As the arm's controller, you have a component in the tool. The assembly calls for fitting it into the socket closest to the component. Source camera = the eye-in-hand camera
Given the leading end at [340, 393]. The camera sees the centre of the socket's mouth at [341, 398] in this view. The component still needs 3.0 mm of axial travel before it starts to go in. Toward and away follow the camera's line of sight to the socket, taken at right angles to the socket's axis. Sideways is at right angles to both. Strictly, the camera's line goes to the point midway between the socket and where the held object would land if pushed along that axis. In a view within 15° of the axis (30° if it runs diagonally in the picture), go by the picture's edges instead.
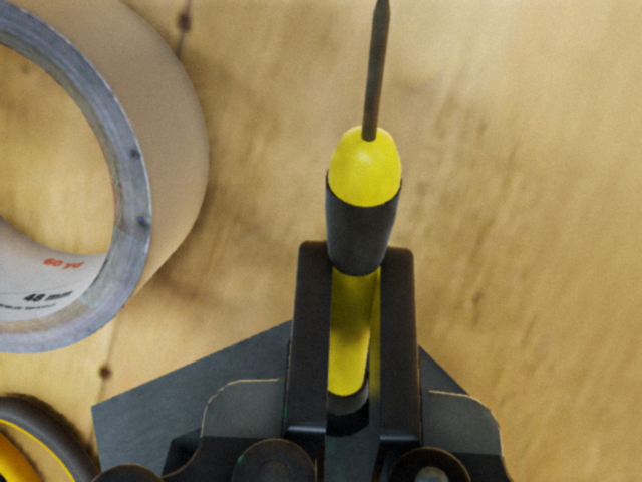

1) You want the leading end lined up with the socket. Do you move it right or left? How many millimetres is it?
0 mm
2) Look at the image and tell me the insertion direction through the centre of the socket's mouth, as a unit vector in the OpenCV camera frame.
[0.22, 0.57, 0.79]
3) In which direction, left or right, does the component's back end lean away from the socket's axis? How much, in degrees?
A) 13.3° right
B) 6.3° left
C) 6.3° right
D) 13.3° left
A
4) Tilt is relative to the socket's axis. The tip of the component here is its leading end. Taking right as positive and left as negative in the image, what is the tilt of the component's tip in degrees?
-13.3°
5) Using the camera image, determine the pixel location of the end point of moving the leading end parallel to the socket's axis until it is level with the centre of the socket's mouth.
[343, 398]
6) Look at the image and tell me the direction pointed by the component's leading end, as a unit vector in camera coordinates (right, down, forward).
[-0.03, 0.60, 0.80]
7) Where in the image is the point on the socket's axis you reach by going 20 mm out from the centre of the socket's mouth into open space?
[323, 361]
